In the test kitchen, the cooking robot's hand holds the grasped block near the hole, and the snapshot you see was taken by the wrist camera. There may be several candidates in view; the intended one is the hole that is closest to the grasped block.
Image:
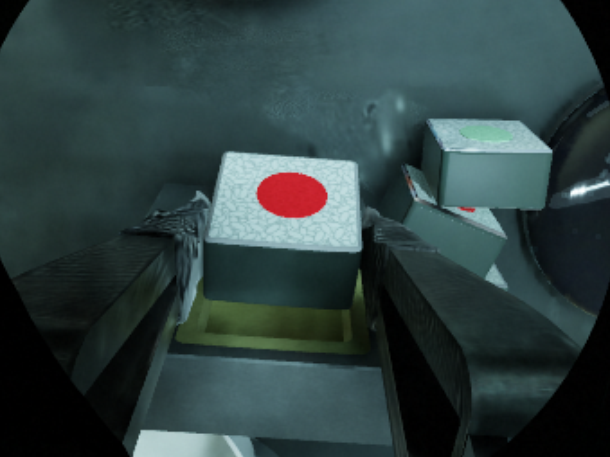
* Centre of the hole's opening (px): (278, 294)
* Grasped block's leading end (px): (282, 257)
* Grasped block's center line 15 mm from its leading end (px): (286, 214)
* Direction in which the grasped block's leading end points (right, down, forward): [-0.10, 0.87, 0.48]
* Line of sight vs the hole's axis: 57 deg
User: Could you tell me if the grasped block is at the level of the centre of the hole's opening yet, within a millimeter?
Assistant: No
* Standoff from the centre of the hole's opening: 13 mm
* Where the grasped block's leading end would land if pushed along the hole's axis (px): (278, 297)
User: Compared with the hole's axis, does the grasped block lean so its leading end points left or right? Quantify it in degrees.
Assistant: 1 deg left
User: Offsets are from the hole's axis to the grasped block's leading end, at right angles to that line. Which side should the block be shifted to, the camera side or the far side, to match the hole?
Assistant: The far side, 2 mm.
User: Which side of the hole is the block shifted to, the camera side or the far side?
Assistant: The camera side, 2 mm.
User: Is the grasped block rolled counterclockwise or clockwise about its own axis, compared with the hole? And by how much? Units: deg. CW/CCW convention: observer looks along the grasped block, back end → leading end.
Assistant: 0 deg
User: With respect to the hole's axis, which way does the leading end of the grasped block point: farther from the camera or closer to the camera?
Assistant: Farther
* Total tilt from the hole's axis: 14 deg
